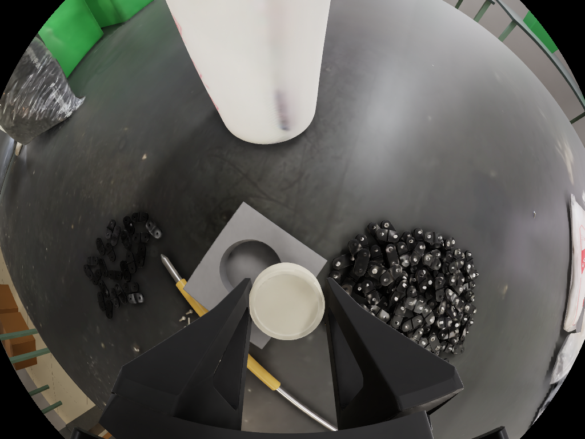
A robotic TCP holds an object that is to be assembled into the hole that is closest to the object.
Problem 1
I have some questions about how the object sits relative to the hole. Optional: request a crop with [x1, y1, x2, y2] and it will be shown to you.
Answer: [180, 200, 380, 400]
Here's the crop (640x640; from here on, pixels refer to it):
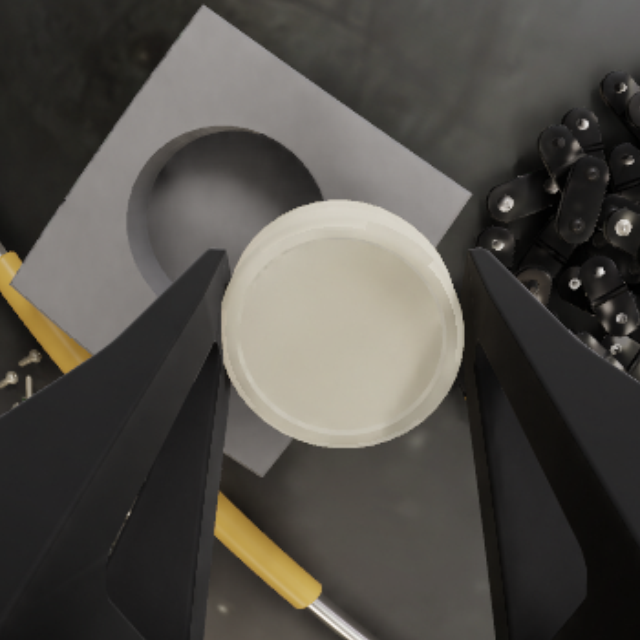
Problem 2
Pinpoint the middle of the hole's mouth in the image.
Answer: (225, 227)
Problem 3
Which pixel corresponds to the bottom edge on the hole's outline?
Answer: (225, 329)
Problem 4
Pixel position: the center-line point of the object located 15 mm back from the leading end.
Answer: (341, 325)
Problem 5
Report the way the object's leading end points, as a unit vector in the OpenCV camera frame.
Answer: [-0.01, 0.15, 0.99]
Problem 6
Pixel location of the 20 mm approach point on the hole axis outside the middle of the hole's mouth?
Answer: (205, 235)
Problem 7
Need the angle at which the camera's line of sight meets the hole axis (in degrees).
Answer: 11.2
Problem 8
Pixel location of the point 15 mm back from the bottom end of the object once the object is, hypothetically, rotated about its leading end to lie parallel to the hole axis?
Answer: (341, 323)
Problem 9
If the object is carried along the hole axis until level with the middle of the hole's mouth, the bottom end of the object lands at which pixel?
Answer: (343, 289)
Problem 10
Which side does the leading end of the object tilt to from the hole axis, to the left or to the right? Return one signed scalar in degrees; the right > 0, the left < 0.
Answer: 0.0
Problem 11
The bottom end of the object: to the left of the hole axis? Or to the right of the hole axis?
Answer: right
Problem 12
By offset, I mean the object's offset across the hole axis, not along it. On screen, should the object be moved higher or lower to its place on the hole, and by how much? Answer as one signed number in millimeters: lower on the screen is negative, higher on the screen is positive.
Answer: +12.8 mm
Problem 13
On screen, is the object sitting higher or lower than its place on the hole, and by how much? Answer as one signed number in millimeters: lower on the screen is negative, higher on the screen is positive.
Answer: -12.8 mm
